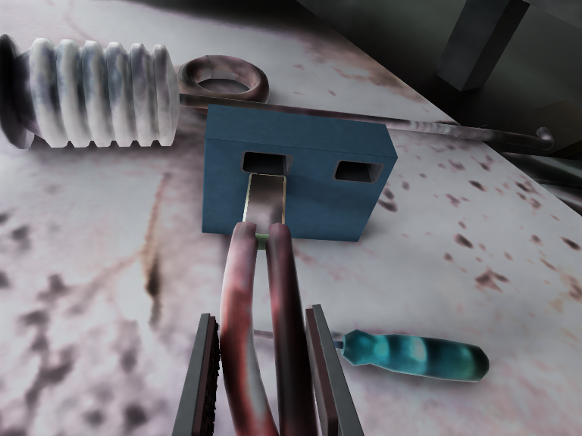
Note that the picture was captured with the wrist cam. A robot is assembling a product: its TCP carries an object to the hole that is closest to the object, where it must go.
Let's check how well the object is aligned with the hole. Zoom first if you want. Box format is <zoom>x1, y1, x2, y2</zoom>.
<zoom>200, 110, 390, 300</zoom>
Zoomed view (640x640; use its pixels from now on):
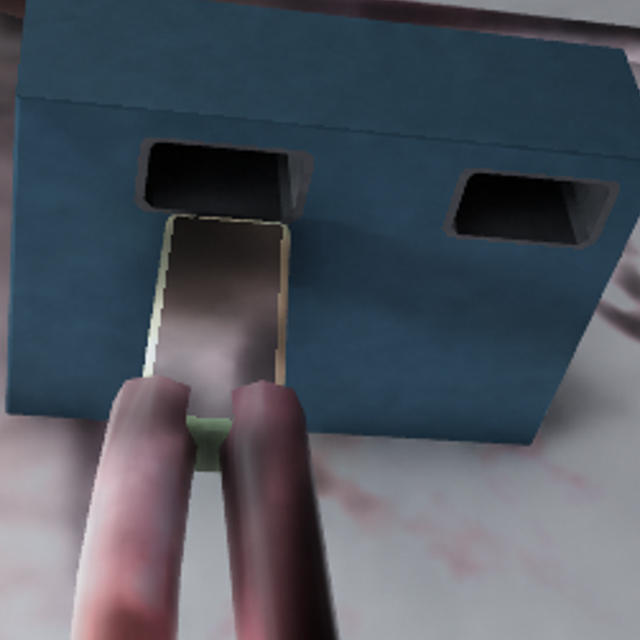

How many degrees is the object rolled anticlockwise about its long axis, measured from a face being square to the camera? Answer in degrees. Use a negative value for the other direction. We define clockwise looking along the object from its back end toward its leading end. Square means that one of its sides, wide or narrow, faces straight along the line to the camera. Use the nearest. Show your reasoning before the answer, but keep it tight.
Across its leading end, its midline runs from (166, 237) to (278, 241)
Square to the camera, that would run from (166, 240) to (279, 237)
So it's rolled about 4° clockwise
So: -4

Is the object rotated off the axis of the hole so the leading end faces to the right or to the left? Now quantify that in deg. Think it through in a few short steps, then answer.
Leading end at (222, 239)
50 mm back along its center line: (228, 439)
If it were straight, that would be at (232, 456)
The difference has a component of 3.1 px to the left
At about 6.44 px/mm, that's 3.1 / 6.44 = 0.5 mm
Its back end leans asin(0.5 / 50) = 1° that way, so its leading end points to the right
So: Right, 1°

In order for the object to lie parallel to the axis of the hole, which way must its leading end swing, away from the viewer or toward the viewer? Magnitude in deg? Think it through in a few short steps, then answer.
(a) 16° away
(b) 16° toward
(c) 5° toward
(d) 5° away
If it were straight, the object would be seen about 43° from end-on
It's seen about 38° from end-on
Its back end leans 43 - 38 = 5° toward the viewer, so its leading end points away from the viewer
So: c

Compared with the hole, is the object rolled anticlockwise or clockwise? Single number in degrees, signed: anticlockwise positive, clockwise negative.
5

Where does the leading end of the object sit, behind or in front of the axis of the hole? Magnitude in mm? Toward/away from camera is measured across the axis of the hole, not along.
Behind, 11.3 mm

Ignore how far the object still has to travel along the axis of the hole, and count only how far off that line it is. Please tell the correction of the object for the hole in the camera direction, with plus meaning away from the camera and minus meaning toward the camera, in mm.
-11.3 mm

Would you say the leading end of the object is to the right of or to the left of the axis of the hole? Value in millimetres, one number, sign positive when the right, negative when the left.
-0.6

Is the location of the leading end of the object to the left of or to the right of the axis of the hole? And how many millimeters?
Left, 0.6 mm

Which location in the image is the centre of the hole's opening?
(223, 181)

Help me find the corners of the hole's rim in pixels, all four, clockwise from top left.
(150, 140), (306, 155), (291, 219), (142, 206)

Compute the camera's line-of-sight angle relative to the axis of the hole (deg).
40°

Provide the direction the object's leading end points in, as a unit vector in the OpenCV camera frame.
[-0.06, -0.69, 0.72]

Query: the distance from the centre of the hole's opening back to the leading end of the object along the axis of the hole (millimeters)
2.7 mm

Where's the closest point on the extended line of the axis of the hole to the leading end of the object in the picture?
(224, 191)

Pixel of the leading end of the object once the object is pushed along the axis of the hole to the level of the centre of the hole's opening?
(222, 229)
